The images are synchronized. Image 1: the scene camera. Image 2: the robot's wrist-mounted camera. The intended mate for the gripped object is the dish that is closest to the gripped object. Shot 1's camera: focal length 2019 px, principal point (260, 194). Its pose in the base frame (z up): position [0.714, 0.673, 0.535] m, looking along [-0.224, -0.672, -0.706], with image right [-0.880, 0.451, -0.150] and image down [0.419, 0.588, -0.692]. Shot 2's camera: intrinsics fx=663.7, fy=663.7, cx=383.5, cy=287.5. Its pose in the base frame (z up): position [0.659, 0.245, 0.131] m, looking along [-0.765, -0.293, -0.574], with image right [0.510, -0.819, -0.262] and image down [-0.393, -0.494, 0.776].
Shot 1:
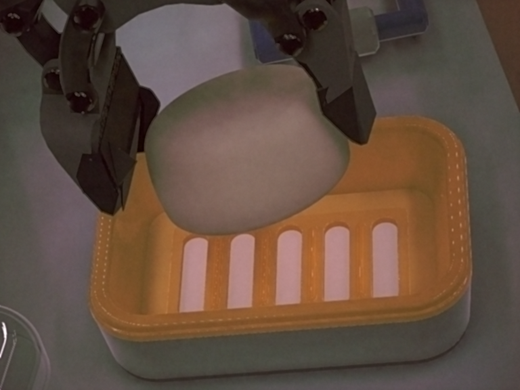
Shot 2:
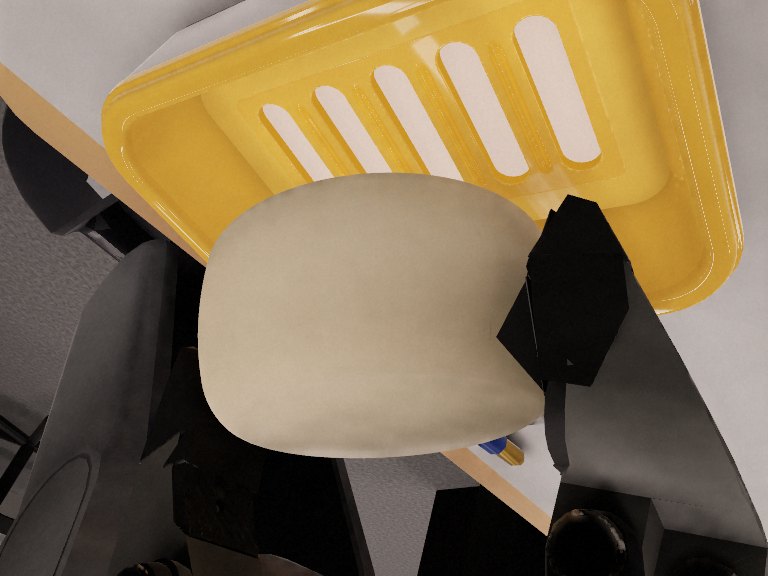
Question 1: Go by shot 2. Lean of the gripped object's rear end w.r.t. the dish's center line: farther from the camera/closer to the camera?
farther

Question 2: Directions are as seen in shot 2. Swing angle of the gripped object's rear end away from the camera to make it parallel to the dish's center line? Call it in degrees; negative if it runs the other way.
-6

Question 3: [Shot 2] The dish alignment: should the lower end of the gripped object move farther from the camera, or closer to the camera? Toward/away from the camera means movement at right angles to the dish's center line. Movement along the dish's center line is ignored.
farther

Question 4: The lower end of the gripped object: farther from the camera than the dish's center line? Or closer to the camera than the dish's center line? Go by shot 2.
closer

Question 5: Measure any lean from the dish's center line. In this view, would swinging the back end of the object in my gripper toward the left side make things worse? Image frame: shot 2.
No
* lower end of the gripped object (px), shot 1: (260, 187)
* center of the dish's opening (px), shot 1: (277, 216)
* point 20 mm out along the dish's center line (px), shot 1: (269, 175)
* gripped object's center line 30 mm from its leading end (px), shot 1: (232, 111)
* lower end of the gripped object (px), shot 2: (378, 262)
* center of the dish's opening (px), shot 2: (393, 213)
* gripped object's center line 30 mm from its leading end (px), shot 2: (386, 408)
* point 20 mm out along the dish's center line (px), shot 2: (369, 283)
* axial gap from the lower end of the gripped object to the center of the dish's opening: 1.8 cm
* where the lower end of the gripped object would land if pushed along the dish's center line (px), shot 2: (400, 201)
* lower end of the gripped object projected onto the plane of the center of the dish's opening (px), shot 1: (268, 223)

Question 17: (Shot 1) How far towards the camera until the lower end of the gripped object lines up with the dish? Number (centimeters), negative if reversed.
-0.3
